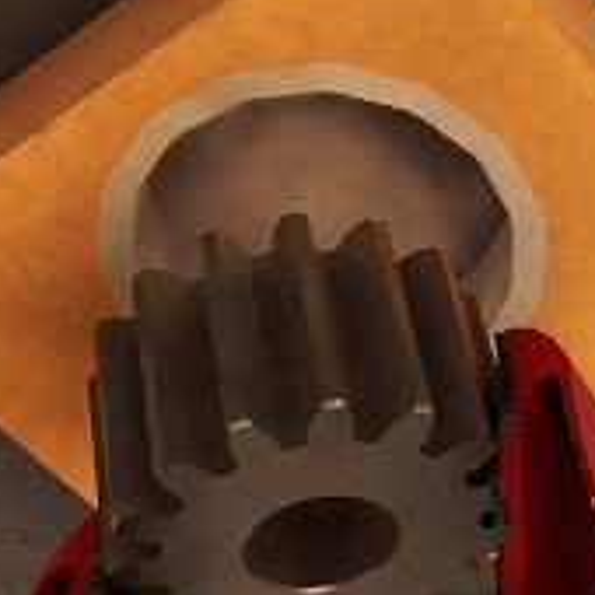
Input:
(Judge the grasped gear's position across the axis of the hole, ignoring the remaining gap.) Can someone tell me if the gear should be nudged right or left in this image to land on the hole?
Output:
It should be nudged right.
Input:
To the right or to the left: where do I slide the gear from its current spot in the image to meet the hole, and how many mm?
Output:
To the right, 2.5 mm
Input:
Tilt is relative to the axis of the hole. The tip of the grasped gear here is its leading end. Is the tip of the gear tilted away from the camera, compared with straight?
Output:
No
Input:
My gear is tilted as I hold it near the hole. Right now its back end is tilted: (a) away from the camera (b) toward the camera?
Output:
a
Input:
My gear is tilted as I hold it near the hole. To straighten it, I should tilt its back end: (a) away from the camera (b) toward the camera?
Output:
b
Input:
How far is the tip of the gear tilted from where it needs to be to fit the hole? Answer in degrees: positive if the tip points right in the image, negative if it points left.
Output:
-13°
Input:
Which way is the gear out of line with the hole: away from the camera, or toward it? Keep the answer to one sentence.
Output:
It is out of line away from the camera.
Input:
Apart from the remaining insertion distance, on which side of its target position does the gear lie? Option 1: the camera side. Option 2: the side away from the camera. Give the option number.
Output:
2
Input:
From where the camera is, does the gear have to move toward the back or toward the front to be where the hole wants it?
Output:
front
